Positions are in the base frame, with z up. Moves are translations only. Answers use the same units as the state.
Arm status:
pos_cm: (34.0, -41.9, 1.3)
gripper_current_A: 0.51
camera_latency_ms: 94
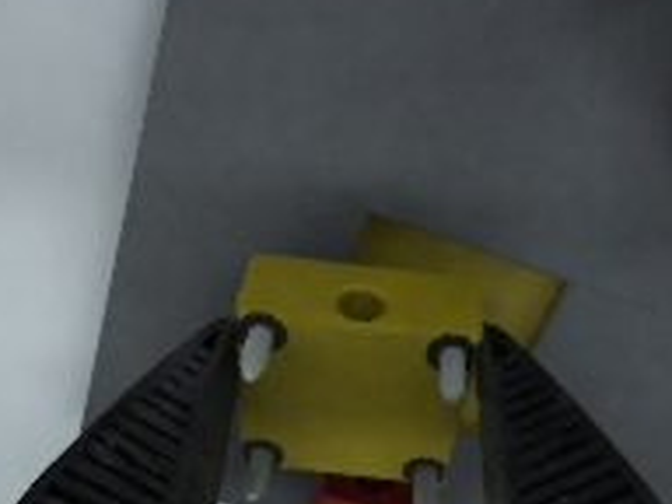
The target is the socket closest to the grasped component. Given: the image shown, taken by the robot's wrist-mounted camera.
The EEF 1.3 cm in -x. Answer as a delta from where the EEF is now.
(-1.3, 0.0, 0.0)
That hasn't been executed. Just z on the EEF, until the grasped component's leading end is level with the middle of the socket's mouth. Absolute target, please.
(34.0, -41.9, 0.6)
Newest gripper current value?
0.51 A
